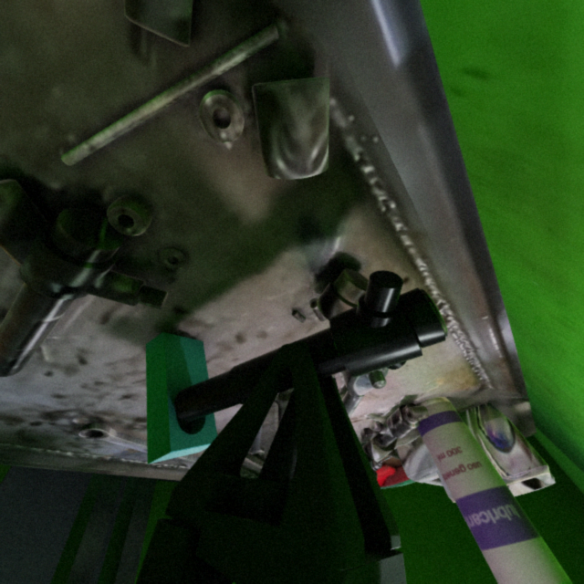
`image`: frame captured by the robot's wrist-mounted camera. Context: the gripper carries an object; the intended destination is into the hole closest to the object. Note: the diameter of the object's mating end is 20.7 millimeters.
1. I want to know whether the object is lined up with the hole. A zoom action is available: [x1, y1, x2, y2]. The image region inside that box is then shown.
[150, 340, 300, 490]
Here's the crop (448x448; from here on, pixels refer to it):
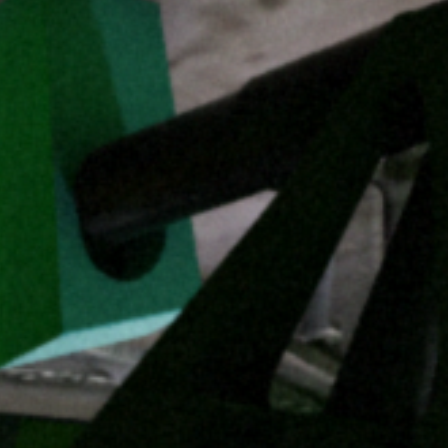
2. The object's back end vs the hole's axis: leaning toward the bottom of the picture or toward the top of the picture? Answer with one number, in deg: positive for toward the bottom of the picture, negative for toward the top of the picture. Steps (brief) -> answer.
Leading end at (110, 192)
50 mm back along its center line: (287, 126)
If it were straight, that would be at (277, 96)
The difference has a component of 30.8 px toward the bottom of the picture
At about 4.97 px/mm, that's 30.8 / 4.97 = 6.2 mm
Its back end leans asin(6.2 / 50) = 7° that way, so its leading end points toward the top of the picture
=> 7
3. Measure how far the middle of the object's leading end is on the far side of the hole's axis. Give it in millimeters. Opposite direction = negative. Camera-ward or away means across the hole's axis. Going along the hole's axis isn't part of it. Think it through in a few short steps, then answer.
Leading end at (110, 192), hole at (125, 222)
Gap along the axis ≈ 2.0 mm
Pushed straight in, it lands at (104, 195)
Its miss has a component of 8.8 px nearer to the camera
Scale that way ≈ 3.71 px/mm
Offset = 8.8 / 3.71 = 2.4 mm
=> -2.4
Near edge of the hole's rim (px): (83, 247)
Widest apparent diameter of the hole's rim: 114 px
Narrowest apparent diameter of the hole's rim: 87 px
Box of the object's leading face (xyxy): [71, 144, 146, 243]
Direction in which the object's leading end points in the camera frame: [-0.86, 0.41, 0.31]
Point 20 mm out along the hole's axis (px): (188, 187)
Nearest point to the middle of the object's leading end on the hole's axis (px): (131, 219)
